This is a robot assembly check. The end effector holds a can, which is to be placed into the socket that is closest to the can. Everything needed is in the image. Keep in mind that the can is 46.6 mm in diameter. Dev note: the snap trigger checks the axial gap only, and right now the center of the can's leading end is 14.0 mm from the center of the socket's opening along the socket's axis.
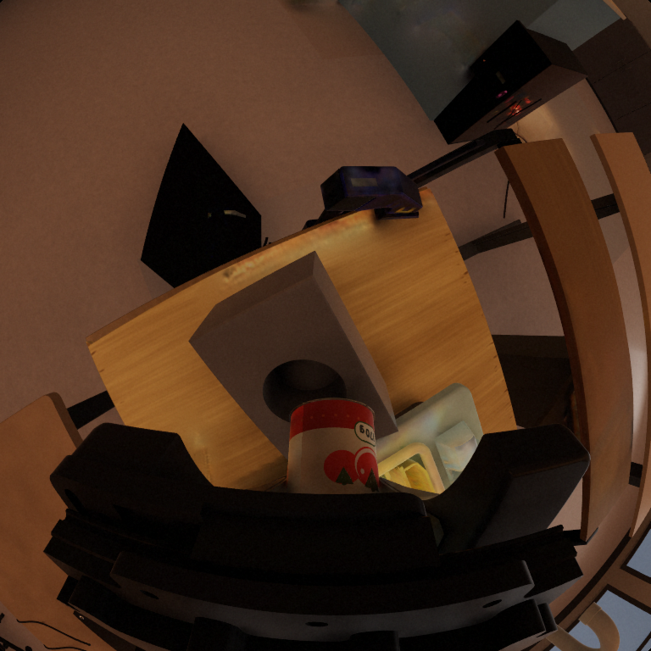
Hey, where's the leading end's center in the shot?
(332, 419)

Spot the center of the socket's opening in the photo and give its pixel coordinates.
(304, 395)

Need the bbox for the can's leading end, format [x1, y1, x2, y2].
[289, 397, 374, 436]

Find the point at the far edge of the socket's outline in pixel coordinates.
(304, 425)

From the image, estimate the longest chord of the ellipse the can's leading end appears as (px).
86

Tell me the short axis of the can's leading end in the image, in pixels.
39

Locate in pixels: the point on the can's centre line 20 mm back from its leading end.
(332, 453)

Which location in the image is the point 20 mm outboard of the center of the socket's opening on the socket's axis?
(302, 419)

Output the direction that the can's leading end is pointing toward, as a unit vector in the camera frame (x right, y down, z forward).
[0.00, -0.72, 0.70]

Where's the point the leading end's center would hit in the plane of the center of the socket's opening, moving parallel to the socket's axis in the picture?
(331, 403)

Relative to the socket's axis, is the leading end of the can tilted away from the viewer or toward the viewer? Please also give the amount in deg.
19° toward

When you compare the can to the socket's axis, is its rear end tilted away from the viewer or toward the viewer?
Away

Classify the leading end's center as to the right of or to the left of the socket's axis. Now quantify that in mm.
16 mm right

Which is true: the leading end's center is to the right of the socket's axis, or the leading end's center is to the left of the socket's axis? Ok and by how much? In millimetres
16 mm right

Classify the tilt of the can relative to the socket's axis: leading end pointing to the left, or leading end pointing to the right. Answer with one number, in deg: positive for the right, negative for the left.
0

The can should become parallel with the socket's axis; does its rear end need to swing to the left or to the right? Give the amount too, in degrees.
0°

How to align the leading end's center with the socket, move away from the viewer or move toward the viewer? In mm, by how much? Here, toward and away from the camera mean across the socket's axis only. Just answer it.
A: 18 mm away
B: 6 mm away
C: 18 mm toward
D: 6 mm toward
D

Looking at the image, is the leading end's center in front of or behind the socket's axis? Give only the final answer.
Behind
